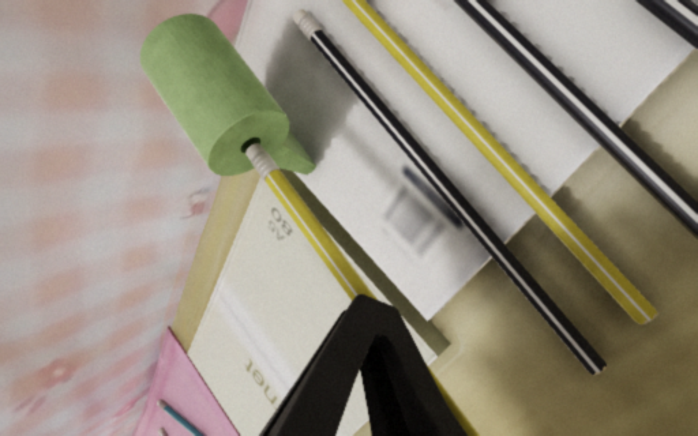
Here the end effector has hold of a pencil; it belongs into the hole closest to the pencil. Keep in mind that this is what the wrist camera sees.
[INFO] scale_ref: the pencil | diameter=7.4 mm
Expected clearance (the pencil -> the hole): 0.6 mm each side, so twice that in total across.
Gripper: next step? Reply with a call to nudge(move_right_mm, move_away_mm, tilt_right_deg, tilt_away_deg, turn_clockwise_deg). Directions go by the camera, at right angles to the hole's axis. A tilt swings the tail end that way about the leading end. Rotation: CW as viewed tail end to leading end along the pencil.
nudge(0.1, -2.6, -1, 6, 0)
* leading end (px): (252, 148)
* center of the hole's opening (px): (250, 145)
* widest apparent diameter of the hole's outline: 23 px
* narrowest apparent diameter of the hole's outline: 12 px
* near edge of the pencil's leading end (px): (249, 144)
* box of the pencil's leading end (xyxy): [245, 142, 260, 155]
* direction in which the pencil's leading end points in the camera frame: [-0.58, -0.73, 0.36]
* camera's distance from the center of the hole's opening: 16.8 cm
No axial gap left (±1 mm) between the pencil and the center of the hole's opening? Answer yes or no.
yes
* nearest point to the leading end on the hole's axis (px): (251, 145)
